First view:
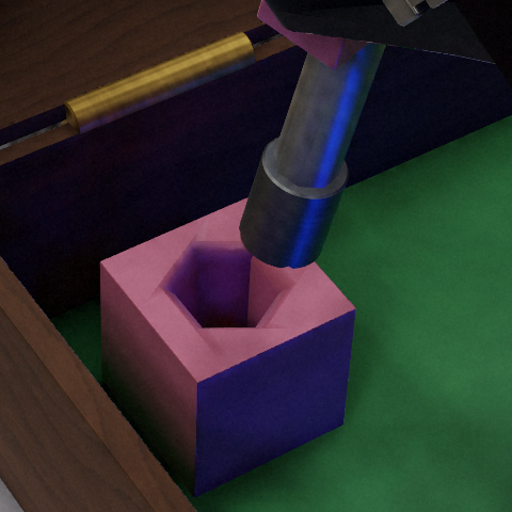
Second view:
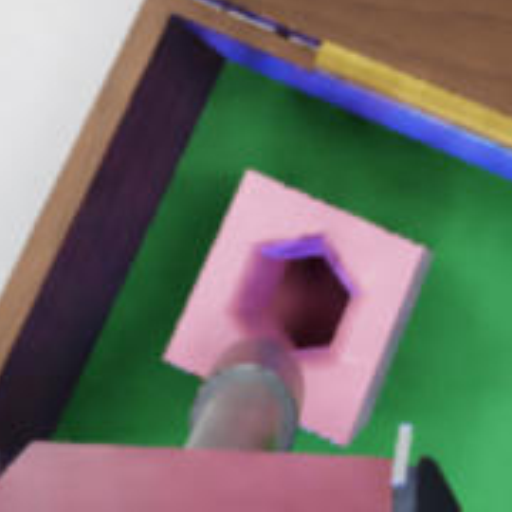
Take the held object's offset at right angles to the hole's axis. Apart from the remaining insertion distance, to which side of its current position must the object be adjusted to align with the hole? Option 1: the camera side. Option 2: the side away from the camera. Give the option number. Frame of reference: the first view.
2
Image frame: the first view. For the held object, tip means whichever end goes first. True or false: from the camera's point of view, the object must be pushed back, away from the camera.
True
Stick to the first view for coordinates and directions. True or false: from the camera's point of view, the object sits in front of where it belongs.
True
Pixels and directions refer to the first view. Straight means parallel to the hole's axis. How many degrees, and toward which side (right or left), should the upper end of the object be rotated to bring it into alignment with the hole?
11° to the left
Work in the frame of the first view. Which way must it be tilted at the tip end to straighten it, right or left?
right
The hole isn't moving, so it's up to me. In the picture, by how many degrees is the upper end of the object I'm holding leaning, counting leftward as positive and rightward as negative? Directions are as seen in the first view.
-11°
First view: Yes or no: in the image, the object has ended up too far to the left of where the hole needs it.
No
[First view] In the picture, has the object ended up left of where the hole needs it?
No
